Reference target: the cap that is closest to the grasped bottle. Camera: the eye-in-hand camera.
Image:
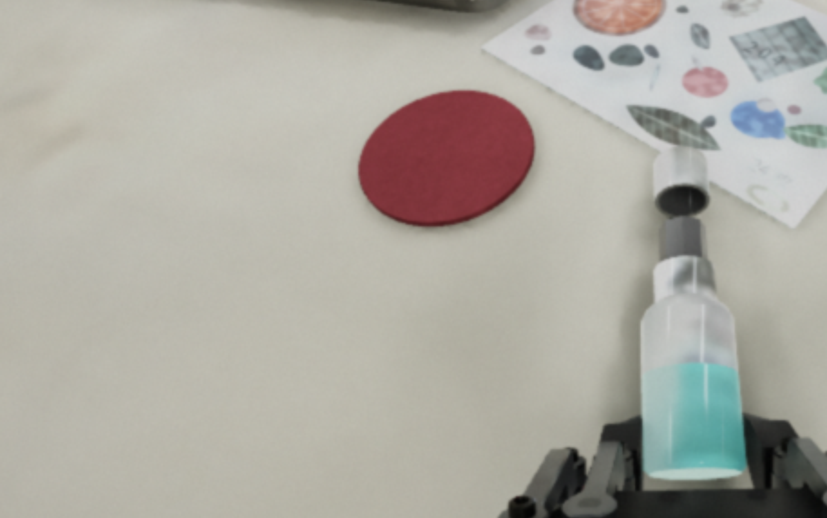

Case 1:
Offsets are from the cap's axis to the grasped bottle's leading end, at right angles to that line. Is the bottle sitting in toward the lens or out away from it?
in
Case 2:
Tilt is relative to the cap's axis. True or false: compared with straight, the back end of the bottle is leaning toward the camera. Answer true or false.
false
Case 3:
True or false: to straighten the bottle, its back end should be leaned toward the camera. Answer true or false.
true
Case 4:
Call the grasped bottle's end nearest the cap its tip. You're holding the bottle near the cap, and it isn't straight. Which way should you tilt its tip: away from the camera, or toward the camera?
away
